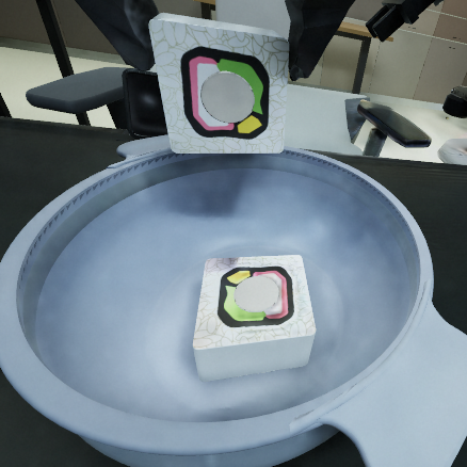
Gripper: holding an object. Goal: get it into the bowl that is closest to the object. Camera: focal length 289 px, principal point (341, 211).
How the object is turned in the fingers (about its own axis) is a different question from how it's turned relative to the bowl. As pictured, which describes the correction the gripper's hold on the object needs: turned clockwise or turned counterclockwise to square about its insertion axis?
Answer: It needs to be turned clockwise.
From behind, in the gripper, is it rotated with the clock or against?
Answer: against
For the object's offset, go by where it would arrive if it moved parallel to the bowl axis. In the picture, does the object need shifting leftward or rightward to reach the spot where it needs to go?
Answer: It needs shifting rightward.
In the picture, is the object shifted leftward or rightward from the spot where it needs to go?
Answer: It's shifted leftward.
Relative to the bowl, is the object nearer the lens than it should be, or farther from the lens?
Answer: Farther
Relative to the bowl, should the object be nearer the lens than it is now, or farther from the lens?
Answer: Nearer
